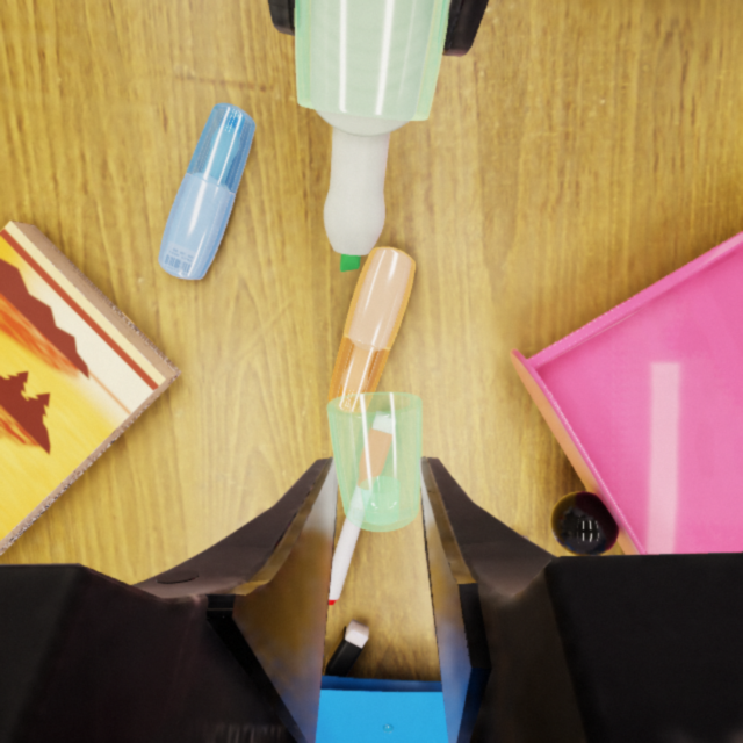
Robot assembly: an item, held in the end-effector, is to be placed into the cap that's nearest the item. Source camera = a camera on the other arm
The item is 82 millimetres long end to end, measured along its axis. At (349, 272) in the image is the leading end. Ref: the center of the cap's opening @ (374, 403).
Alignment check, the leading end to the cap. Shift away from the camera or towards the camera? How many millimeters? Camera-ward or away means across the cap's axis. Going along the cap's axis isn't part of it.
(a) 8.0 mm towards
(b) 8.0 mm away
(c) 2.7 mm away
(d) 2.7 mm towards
b

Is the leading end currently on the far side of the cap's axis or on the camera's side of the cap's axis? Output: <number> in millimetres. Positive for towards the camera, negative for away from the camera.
8.0

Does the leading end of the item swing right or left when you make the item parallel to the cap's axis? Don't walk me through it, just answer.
Right

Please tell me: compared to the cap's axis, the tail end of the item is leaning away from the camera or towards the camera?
Towards

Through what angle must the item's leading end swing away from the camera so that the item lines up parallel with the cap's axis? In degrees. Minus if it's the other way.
-13
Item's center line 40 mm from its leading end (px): (367, 71)
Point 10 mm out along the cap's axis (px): (372, 367)
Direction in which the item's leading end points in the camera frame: [-0.11, 0.83, 0.55]
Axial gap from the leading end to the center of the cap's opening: 36.1 mm
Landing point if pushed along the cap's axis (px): (360, 417)
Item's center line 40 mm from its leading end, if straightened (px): (333, 71)
